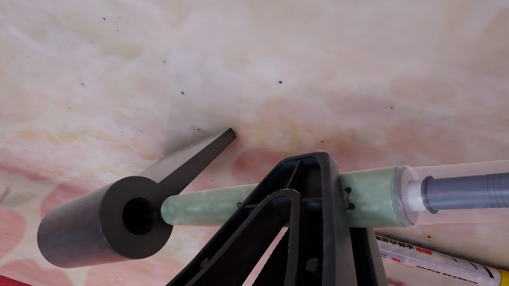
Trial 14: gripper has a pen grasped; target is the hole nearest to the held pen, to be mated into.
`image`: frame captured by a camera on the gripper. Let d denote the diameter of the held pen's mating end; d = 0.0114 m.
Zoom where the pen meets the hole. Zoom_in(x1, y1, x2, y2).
zoom_in(100, 100, 270, 270)
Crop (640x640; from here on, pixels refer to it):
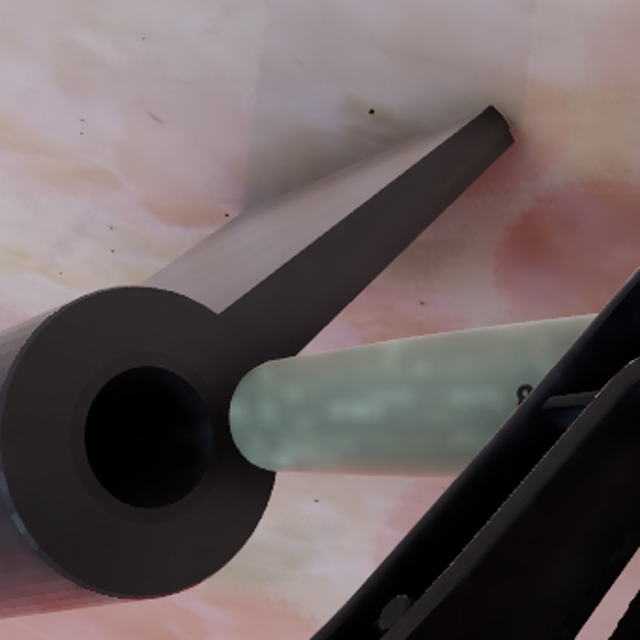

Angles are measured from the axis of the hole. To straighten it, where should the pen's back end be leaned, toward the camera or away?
It should be leaned away from the camera.

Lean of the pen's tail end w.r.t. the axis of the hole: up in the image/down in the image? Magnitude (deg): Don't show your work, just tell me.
6° down

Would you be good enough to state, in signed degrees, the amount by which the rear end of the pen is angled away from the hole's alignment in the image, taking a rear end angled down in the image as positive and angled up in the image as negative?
+6°

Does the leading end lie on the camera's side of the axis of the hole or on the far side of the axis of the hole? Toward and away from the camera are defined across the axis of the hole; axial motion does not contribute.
Far side

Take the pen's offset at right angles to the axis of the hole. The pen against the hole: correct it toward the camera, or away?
toward the camera

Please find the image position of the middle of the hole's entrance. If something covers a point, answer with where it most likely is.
x=150, y=436

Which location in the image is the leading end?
x=268, y=415

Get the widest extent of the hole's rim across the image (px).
142

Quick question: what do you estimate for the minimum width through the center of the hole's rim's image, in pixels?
127

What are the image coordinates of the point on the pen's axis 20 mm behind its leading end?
x=408, y=407

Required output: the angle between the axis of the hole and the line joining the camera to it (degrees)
31

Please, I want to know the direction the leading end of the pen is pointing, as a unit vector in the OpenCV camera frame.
[-0.72, 0.16, 0.68]

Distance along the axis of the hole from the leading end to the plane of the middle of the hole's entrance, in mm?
4.0 mm

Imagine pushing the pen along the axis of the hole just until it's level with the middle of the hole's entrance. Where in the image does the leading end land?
x=243, y=422
